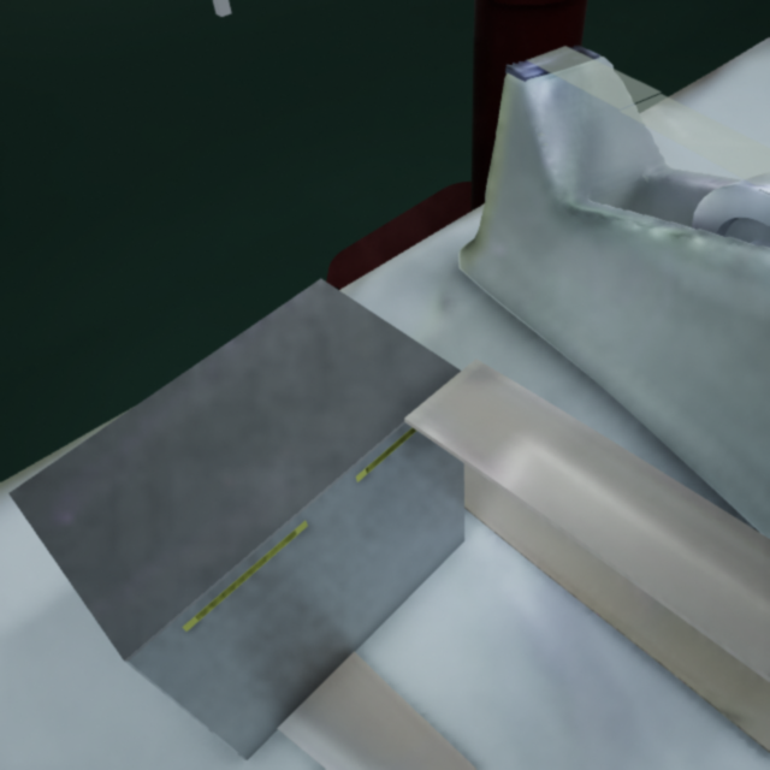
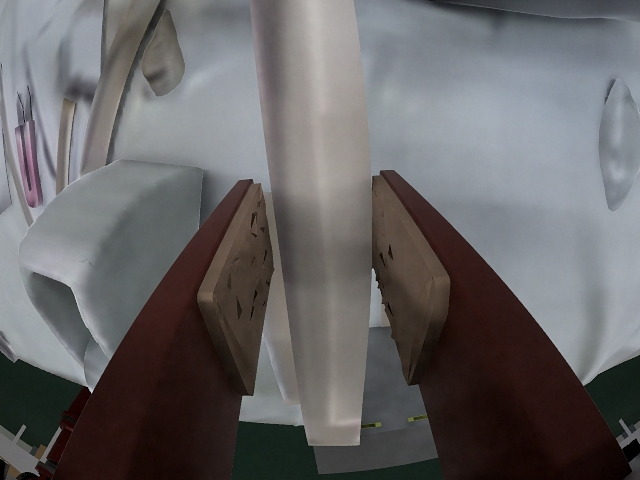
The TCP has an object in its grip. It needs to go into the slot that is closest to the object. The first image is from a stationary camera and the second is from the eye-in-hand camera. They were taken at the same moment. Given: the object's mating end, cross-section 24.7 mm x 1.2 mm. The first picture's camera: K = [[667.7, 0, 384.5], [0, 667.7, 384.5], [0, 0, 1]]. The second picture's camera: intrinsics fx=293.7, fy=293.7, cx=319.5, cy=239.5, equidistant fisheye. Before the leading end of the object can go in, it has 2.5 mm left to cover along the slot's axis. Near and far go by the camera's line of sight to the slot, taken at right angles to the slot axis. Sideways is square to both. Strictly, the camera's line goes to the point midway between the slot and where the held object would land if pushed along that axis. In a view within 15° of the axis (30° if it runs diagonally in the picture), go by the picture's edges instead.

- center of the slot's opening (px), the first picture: [406, 436]
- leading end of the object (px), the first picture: [439, 387]
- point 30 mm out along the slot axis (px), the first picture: [507, 514]
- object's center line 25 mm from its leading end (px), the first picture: [530, 445]
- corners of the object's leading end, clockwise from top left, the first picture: [400, 415], [476, 358], [475, 362], [400, 419]
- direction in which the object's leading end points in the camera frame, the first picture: [-0.69, -0.47, 0.55]
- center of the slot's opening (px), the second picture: [350, 427]
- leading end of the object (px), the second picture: [333, 445]
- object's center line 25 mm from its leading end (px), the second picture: [331, 422]
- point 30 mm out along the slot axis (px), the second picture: [351, 395]
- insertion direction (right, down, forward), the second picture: [0.06, 0.92, 0.39]
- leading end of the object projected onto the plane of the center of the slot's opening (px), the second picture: [334, 447]
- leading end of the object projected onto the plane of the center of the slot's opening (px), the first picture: [431, 382]
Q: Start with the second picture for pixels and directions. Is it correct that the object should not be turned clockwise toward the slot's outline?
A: Yes
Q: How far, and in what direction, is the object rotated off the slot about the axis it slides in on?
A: 6.0 degrees clockwise
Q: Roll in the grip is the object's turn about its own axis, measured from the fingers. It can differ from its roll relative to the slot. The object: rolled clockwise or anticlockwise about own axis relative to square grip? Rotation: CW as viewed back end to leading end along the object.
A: clockwise
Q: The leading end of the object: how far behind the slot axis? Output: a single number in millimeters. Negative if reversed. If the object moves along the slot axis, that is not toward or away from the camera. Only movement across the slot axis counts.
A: -11.8
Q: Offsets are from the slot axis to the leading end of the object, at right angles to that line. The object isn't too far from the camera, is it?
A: No, it isn't.
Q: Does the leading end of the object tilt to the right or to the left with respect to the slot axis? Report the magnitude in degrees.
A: right, 0.2 degrees
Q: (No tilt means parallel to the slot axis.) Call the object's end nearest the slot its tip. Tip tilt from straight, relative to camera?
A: 3.0° away from the camera.
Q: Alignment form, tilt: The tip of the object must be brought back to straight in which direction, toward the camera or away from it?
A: The tip must be brought back 3.0° toward the camera.
